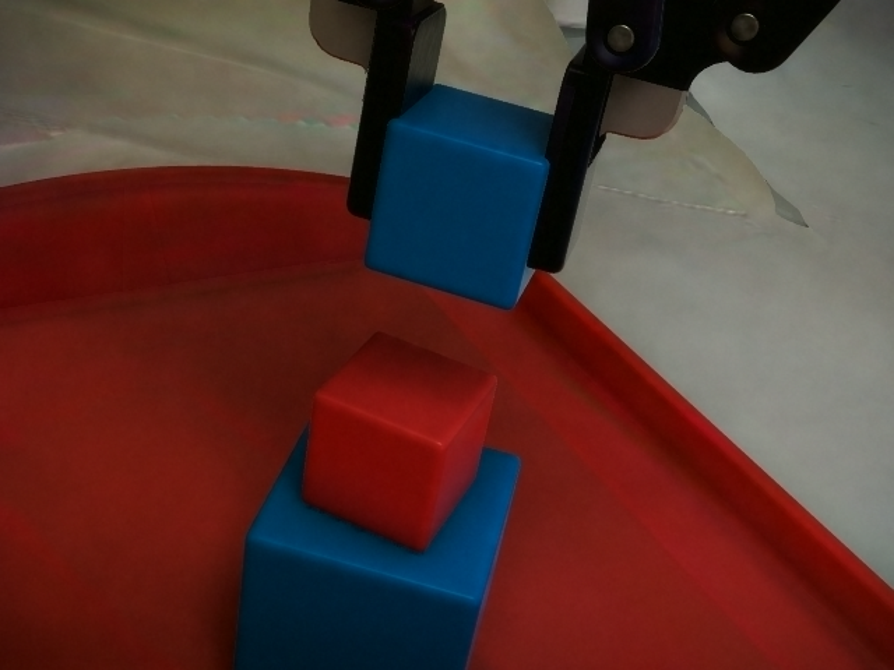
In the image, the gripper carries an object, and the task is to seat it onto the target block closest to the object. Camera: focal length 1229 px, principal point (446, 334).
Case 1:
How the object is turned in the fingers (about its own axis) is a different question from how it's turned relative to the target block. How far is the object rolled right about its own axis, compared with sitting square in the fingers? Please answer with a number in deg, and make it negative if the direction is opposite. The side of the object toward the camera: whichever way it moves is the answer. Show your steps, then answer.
Across its bottom, its midline runs from (385, 242) to (529, 285)
Square in the fingers, that would run from (384, 242) to (529, 284)
So it's rolled about 1° left
Answer: -1
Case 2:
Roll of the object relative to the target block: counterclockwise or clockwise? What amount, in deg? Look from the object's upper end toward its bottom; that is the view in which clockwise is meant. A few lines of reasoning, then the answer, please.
Across its bottom, its midline runs from (385, 242) to (529, 285)
Matched to the target block, that would run from (388, 239) to (526, 288)
So it's rolled about 7° counterclockwise
Answer: 7 degrees counterclockwise
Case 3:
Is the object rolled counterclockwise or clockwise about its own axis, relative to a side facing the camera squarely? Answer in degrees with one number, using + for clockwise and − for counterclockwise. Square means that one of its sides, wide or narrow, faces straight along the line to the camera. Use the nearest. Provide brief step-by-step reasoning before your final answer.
Across its bottom, its midline runs from (385, 242) to (529, 285)
Square to the camera, that would run from (381, 247) to (530, 279)
So it's rolled about 11° clockwise
Answer: 11
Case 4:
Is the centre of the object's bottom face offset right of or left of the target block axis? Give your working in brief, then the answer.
Bottom at (456, 263), target block at (408, 383)
Gap along the axis ≈ 28.9 mm
Pushed straight on, it lands at (433, 384)
Its miss has a component of 24.2 px right
Scale that way ≈ 4.91 px/mm
Offset = 24.2 / 4.91 = 4.9 mm
Answer: Right
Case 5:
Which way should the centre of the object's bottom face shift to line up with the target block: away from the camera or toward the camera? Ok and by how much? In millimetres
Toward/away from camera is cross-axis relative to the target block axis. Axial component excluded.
1.0 mm toward
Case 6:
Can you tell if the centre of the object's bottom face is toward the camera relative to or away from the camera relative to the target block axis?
Away
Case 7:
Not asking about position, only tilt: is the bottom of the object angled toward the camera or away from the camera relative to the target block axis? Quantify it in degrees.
5 degrees toward
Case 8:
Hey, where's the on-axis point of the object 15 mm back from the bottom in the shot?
(471, 191)
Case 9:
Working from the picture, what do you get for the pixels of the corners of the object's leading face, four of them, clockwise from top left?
(407, 217), (544, 257), (511, 315), (360, 269)
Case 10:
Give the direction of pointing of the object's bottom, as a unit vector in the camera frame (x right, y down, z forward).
[-0.19, 0.87, 0.46]
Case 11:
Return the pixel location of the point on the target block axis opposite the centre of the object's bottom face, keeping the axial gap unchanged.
(430, 261)
